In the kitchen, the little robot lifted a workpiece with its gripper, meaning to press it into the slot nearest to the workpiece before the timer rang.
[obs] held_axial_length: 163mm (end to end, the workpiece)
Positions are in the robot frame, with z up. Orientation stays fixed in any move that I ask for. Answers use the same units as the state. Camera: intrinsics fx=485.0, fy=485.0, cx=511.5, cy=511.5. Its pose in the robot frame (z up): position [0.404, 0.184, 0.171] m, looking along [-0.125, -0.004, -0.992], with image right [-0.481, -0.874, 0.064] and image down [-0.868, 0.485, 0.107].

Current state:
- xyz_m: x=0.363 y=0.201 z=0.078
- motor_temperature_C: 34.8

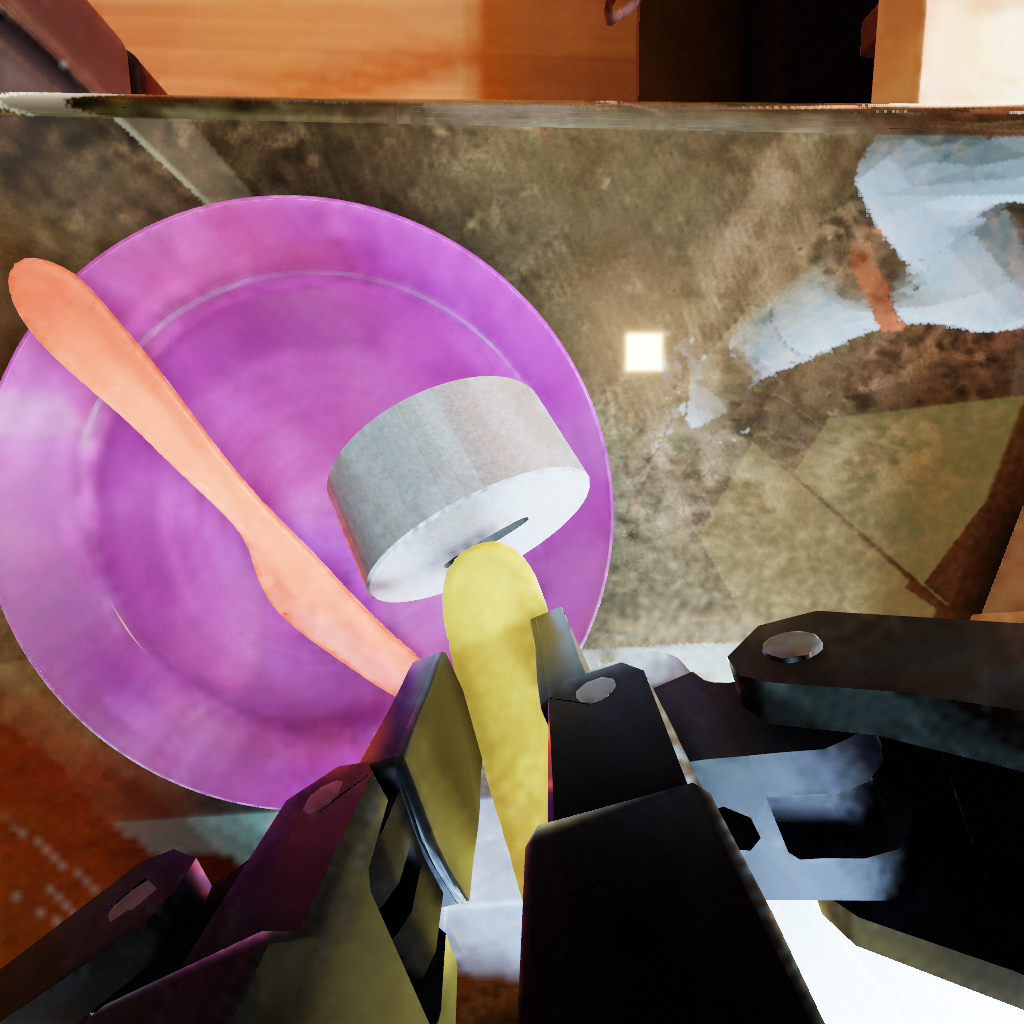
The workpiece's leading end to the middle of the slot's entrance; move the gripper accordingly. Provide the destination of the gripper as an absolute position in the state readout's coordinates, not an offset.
x=0.361 y=0.199 z=0.072
